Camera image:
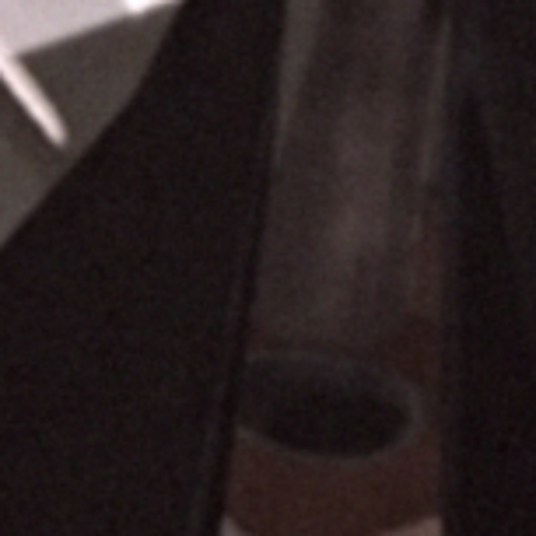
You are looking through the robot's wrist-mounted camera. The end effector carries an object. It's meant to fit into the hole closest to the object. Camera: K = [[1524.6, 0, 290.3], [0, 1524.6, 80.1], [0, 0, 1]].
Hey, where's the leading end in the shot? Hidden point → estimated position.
(317, 342)

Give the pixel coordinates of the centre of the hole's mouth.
(314, 406)

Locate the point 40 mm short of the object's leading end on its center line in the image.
(347, 112)

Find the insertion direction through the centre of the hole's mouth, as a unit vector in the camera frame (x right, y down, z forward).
[0.14, 0.31, 0.94]

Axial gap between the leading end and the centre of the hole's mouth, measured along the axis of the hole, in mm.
Can't tell exactly when looking along the axis: about 3 to 21 mm. A side view would help.

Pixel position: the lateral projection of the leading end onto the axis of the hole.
(308, 401)

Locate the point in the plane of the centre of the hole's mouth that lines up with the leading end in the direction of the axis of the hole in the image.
(323, 349)

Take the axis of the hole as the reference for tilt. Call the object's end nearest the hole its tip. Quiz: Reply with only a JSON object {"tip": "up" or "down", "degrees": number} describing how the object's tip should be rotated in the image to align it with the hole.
{"tip": "up", "degrees": 22}

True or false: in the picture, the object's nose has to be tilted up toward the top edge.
True

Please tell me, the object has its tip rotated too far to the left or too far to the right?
Too far to the left.

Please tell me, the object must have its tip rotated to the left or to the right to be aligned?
To the right.

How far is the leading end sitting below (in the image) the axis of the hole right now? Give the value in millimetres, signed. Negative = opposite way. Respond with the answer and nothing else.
-6

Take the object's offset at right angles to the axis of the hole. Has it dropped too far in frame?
No
